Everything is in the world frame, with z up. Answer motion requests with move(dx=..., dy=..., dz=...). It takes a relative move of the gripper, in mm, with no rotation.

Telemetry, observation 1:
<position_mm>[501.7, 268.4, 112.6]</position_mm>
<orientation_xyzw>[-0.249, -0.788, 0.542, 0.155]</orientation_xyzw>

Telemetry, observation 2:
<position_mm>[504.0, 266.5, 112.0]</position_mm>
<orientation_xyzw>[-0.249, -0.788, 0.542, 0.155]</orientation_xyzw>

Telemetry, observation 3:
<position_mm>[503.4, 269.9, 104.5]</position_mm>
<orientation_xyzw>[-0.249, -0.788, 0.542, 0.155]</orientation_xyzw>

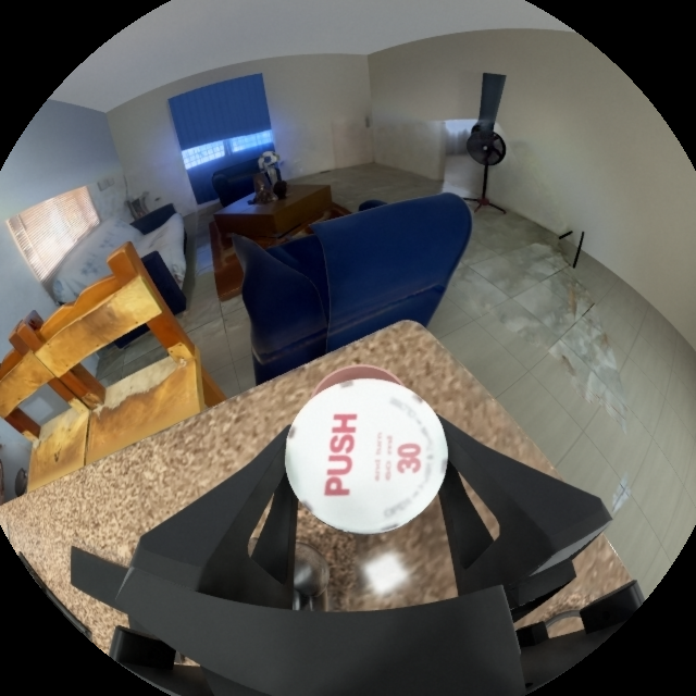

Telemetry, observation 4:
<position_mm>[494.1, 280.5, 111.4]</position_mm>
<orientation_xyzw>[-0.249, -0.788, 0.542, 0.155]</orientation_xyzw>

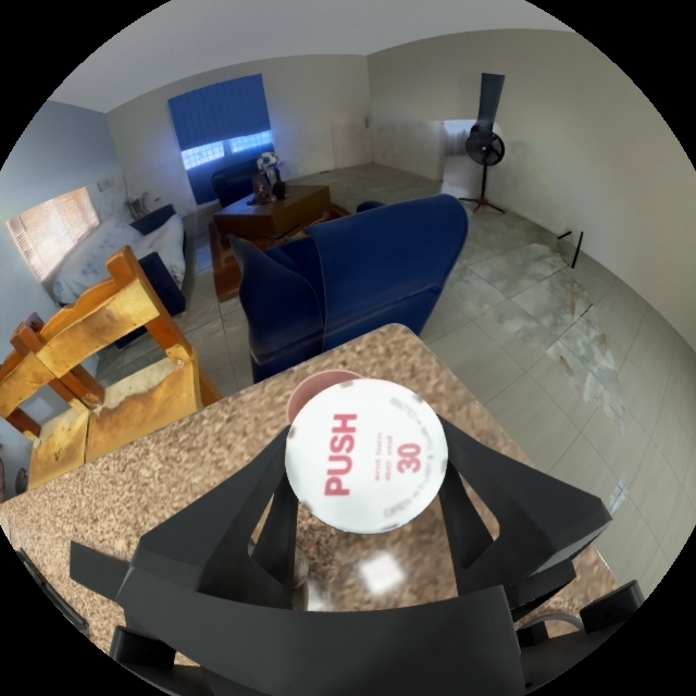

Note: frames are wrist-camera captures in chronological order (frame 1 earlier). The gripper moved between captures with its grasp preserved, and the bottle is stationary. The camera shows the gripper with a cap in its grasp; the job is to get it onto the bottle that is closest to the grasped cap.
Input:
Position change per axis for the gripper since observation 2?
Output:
[-9.9, 14.0, -0.6]

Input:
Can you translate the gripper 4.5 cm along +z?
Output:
move(dx=0.0, dy=0.0, dz=45.0)

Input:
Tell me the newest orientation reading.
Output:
[-0.249, -0.788, 0.542, 0.155]
